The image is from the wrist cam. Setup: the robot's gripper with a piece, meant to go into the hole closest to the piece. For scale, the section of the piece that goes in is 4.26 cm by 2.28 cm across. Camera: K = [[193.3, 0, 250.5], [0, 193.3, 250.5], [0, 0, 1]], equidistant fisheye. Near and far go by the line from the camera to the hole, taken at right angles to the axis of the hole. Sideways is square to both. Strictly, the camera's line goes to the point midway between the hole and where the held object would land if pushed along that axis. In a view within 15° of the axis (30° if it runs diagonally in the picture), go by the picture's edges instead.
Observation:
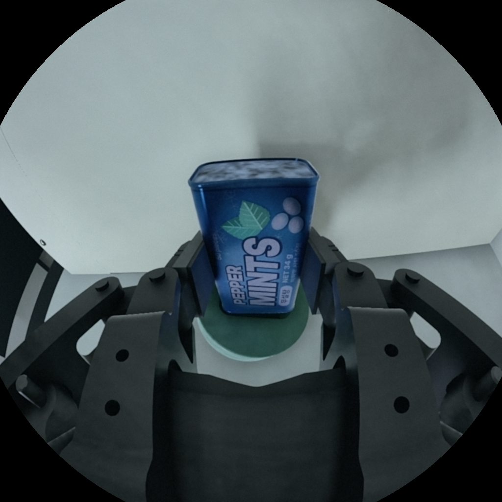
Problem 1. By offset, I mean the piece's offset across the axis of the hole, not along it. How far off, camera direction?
2 mm too close to the camera.
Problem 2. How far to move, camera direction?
2 mm away from the camera.
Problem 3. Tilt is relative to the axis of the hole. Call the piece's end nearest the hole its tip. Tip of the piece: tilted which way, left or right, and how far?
16.8° to the right
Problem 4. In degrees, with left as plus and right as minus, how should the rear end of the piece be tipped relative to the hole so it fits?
-16.8°
